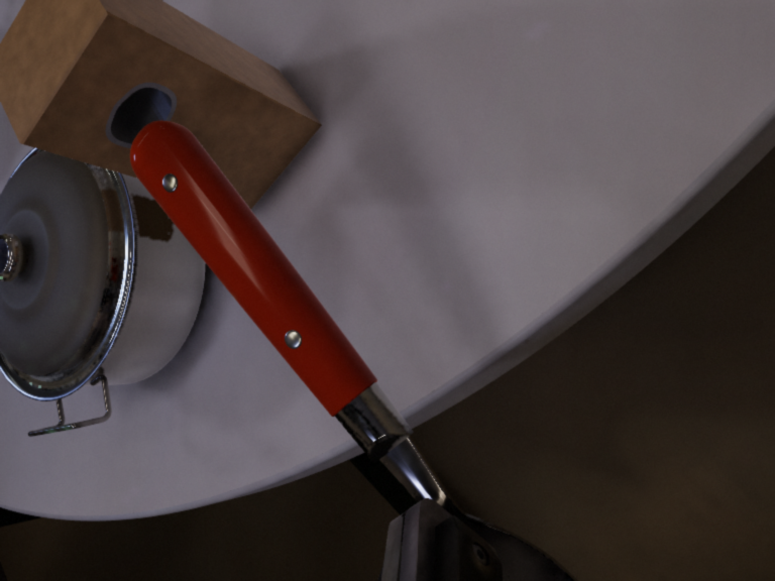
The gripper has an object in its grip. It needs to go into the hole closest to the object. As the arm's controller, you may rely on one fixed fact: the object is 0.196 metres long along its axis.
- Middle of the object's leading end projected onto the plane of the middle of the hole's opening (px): [125, 97]
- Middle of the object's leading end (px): [145, 130]
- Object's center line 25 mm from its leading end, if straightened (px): [184, 195]
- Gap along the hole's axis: 14 mm
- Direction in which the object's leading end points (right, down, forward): [-0.63, -0.77, 0.13]
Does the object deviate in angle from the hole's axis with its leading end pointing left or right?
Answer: Left
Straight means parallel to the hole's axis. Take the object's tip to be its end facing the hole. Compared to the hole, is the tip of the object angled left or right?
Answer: Left.
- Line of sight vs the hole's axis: 42°
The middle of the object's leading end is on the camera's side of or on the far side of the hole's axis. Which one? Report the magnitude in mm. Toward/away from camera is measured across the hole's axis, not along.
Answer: 8 mm to the camera's side
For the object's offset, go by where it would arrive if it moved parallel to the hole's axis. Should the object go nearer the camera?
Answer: No
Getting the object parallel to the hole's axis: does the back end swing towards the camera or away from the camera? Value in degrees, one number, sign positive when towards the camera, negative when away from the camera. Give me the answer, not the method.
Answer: 16
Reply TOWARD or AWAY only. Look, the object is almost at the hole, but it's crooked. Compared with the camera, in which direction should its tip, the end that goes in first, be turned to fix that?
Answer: AWAY
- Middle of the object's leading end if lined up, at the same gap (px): [161, 149]
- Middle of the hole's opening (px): [141, 116]
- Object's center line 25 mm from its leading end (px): [202, 203]
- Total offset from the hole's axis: 8 mm
